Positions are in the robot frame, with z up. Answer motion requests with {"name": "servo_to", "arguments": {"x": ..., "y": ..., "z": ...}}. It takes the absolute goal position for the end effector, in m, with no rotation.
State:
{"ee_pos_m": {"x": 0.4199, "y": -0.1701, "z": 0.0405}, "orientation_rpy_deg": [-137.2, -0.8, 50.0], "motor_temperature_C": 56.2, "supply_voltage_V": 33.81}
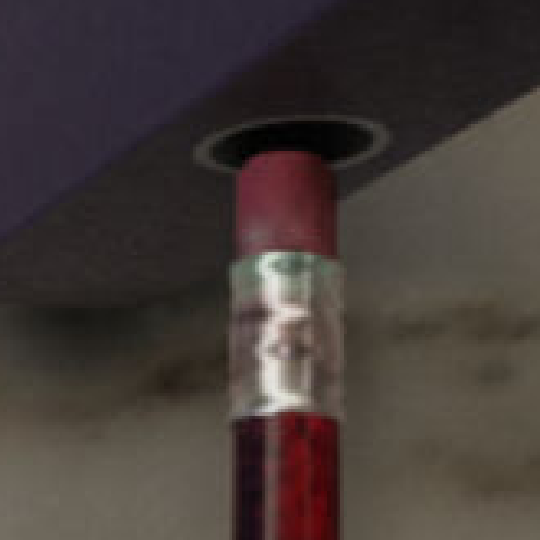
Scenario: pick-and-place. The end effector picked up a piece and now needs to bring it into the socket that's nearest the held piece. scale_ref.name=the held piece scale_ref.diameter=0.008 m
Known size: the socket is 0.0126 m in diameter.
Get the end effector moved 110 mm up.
{"name": "servo_to", "arguments": {"x": 0.4199, "y": -0.1701, "z": 0.1505}}
